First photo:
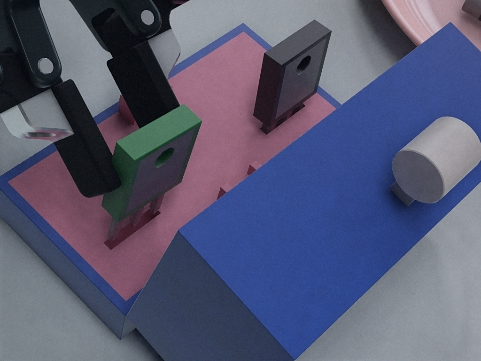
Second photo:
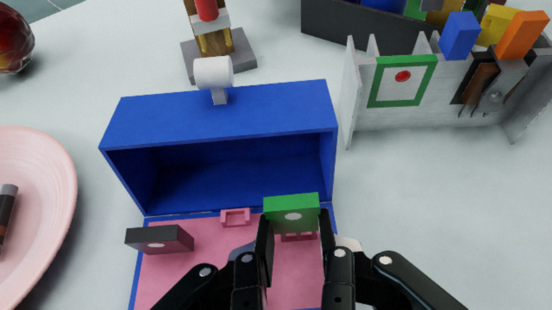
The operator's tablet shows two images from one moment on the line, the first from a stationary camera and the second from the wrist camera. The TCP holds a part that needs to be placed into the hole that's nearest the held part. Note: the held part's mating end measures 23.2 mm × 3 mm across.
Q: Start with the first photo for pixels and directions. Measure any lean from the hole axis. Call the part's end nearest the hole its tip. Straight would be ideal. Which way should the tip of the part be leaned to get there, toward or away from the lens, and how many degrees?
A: Away from the lens, 3°
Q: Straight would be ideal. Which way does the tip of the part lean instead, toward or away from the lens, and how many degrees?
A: Toward the lens, 3°
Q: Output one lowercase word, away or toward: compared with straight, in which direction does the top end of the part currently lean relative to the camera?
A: away
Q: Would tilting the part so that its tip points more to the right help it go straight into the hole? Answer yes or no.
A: yes
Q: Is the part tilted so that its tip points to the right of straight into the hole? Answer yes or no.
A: no
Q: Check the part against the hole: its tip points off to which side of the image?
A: Left
